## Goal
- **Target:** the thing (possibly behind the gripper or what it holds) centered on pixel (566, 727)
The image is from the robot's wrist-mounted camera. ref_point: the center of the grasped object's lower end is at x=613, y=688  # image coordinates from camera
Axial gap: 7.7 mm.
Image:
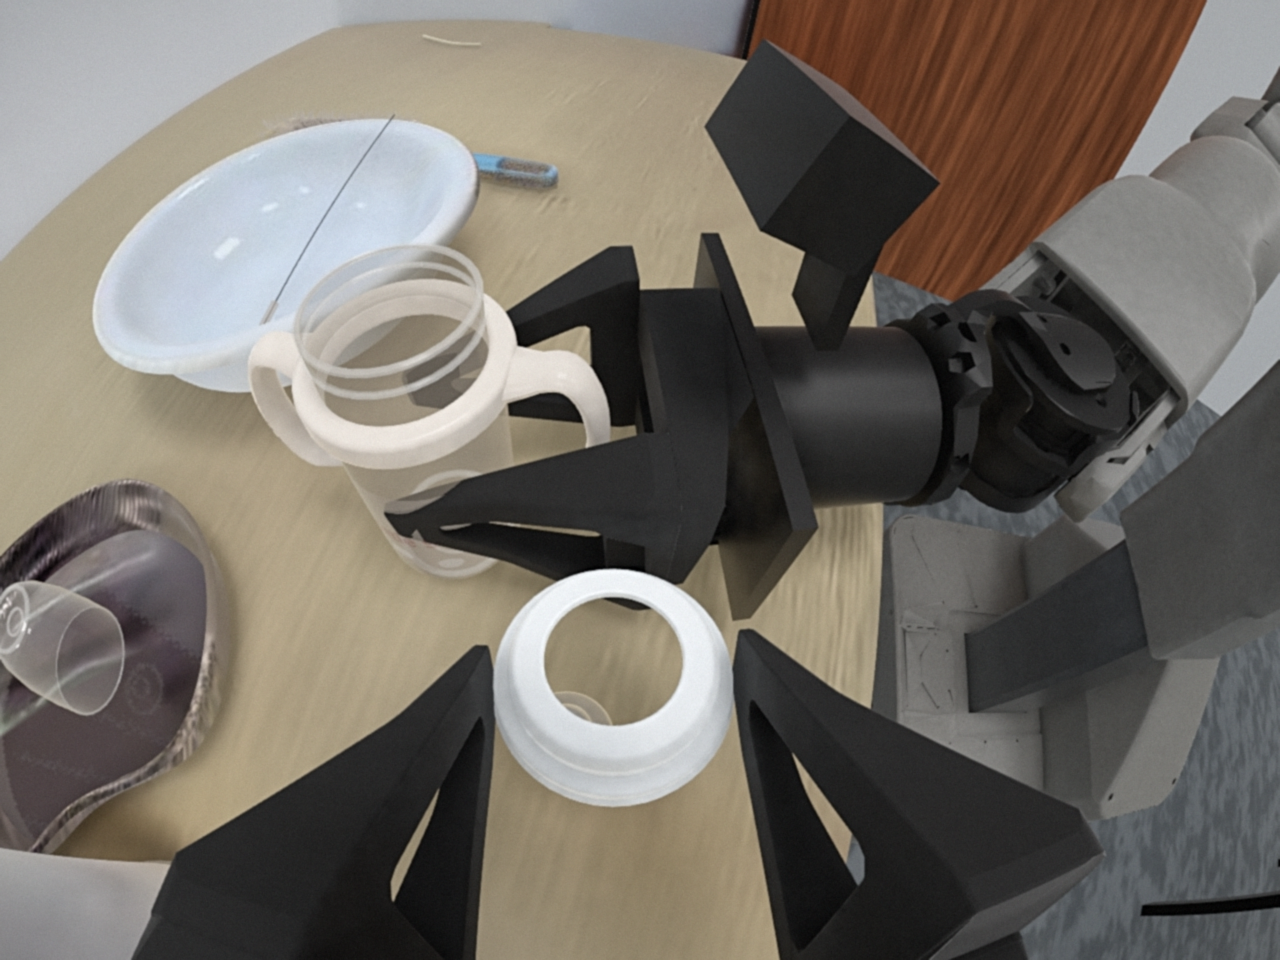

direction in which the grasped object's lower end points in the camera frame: [-0.05, 0.58, 0.81]
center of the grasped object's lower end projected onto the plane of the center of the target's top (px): x=610, y=694

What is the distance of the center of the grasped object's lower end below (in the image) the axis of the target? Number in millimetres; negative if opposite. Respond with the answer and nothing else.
-8.2

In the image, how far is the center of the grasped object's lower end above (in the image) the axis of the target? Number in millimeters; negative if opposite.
8.2

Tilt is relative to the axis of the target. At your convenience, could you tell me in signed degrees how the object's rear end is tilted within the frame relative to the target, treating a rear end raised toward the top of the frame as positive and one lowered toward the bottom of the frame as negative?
+4°

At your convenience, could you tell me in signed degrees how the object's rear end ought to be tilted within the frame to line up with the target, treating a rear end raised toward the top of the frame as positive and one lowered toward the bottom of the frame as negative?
-4°

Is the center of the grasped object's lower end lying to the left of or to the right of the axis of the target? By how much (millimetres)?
right, 9.9 mm

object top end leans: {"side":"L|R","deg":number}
{"side":"L","deg":4}
